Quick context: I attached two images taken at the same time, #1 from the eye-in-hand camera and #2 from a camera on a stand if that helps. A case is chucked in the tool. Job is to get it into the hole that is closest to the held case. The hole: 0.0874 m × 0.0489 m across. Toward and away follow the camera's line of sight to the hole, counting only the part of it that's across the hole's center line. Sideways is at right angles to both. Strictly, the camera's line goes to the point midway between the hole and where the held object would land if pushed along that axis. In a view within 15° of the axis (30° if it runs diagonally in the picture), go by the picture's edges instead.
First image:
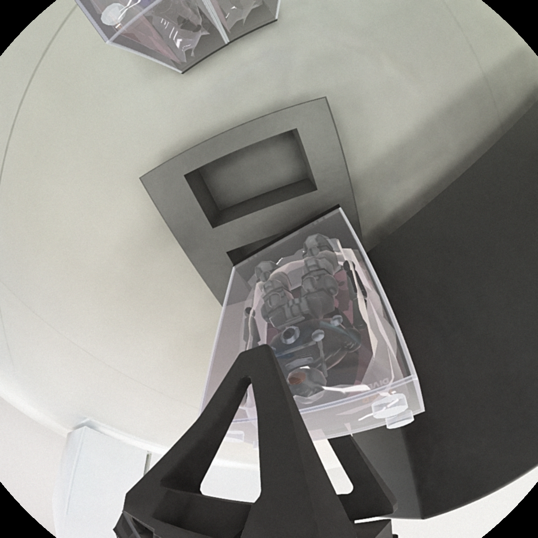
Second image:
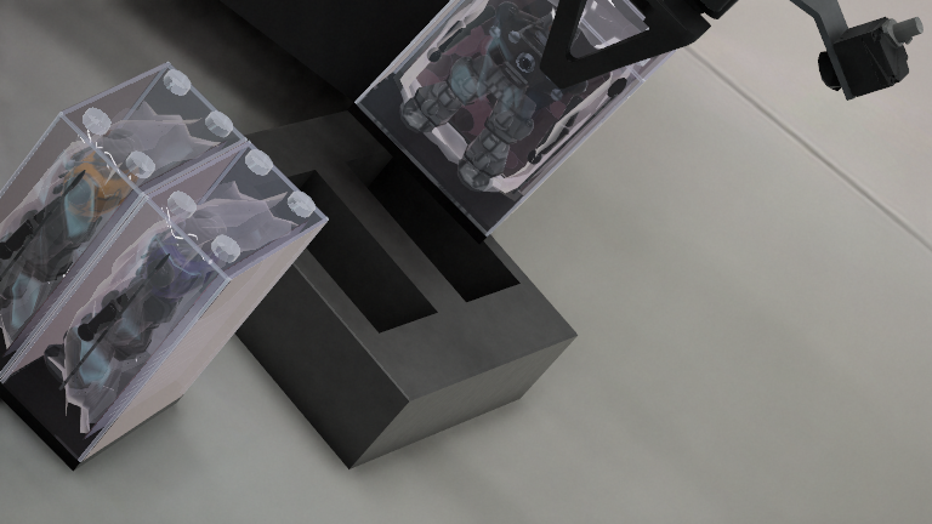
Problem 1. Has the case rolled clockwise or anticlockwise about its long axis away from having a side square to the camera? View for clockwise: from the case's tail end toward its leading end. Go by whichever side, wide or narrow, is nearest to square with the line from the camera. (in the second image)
Clockwise

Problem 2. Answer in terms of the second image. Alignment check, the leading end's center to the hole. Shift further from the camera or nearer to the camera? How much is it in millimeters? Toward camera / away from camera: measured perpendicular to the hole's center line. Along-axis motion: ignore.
Further, 10 mm

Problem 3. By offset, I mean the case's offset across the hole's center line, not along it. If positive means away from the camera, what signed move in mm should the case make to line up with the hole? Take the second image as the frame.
+10 mm

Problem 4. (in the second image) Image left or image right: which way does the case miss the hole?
Image left

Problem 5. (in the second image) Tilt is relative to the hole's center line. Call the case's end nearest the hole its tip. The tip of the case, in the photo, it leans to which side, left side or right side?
left

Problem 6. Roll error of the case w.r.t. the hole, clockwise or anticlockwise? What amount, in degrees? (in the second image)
Anticlockwise, 13°

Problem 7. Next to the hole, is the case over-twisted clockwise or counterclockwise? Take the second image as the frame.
counterclockwise
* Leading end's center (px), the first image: (300, 258)
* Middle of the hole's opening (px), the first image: (284, 258)
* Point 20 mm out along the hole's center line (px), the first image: (286, 272)
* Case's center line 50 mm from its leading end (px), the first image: (305, 310)
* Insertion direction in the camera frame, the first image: [-0.03, -0.59, 0.80]
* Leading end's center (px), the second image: (432, 160)
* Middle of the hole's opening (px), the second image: (433, 223)
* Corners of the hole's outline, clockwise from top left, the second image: (344, 161), (401, 146), (520, 283), (466, 302)
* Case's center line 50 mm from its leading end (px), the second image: (500, 90)
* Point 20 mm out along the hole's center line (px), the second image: (458, 194)
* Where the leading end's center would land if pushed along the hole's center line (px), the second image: (394, 205)
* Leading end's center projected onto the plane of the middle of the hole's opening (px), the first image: (295, 237)

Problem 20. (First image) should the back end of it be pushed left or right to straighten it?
right

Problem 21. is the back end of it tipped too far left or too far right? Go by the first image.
left
